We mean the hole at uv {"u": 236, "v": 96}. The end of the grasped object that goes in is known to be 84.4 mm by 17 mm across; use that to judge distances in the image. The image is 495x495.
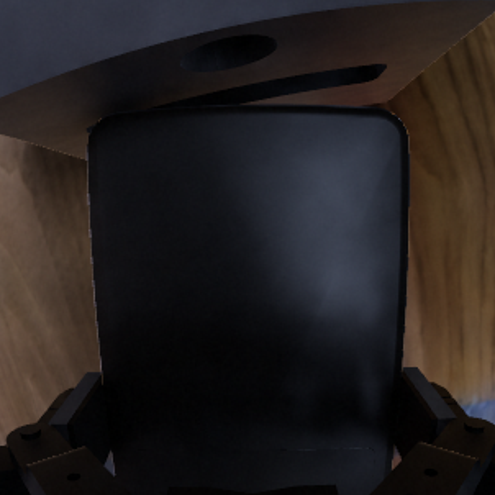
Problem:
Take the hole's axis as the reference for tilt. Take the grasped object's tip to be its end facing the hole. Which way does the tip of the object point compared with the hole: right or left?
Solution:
Right
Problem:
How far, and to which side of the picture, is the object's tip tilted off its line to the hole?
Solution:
11° to the right
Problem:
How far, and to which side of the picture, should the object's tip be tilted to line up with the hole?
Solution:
11° to the left
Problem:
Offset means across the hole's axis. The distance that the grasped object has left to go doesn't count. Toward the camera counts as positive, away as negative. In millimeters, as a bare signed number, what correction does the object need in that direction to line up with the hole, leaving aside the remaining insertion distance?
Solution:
-14.8
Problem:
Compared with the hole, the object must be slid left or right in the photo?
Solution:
Left
